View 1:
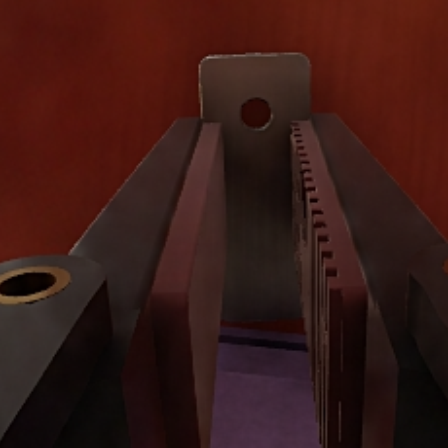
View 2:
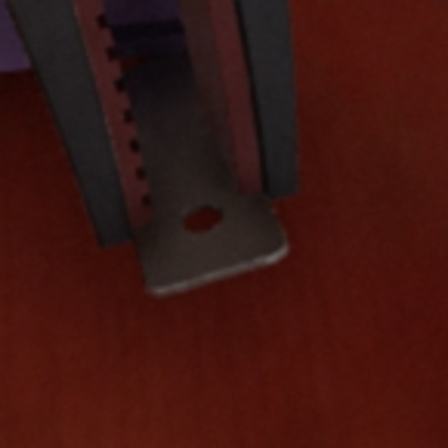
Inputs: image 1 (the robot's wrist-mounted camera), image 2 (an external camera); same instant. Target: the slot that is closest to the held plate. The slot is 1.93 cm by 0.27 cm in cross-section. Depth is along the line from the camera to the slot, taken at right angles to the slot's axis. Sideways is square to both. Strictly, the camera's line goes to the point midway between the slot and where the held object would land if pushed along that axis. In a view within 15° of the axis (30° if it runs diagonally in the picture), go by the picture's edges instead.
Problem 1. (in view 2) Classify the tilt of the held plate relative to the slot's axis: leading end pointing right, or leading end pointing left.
Left

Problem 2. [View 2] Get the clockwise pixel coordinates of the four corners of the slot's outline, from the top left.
[67, 30], [186, 18], [186, 34], [68, 46]

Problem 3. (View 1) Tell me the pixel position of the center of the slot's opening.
[266, 343]

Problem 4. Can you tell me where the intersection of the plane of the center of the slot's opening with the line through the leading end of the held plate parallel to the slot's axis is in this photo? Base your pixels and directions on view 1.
[263, 328]

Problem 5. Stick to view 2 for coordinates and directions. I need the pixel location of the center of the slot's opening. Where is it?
[127, 32]

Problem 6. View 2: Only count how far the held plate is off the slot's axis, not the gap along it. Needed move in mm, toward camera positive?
5.1 mm

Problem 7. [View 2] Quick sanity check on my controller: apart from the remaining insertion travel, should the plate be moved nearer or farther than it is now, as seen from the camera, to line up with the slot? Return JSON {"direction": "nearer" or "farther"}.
{"direction": "nearer"}

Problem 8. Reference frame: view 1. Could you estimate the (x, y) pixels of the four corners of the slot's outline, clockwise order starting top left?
[215, 334], [320, 345], [319, 353], [212, 341]

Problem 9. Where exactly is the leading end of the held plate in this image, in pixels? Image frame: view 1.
[263, 320]

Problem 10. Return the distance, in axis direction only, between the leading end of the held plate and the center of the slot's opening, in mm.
1.9

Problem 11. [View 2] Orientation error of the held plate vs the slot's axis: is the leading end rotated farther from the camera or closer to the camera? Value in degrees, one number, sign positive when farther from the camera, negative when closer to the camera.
-3.8

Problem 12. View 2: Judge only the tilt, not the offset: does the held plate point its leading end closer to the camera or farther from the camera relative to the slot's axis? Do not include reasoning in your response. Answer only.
Closer

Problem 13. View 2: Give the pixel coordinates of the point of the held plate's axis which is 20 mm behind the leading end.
[169, 138]

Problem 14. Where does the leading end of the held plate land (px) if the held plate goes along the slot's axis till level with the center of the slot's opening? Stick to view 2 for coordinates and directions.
[137, 60]

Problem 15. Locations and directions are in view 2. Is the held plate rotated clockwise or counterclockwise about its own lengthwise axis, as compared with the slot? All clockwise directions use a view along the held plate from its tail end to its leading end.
Counterclockwise

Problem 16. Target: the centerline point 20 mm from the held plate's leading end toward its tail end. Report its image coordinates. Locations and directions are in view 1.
[259, 216]

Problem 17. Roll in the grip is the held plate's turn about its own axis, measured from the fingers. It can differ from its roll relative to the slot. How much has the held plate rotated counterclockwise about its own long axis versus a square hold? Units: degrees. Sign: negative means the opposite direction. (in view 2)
1.7

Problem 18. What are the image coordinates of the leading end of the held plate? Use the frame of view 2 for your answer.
[139, 66]
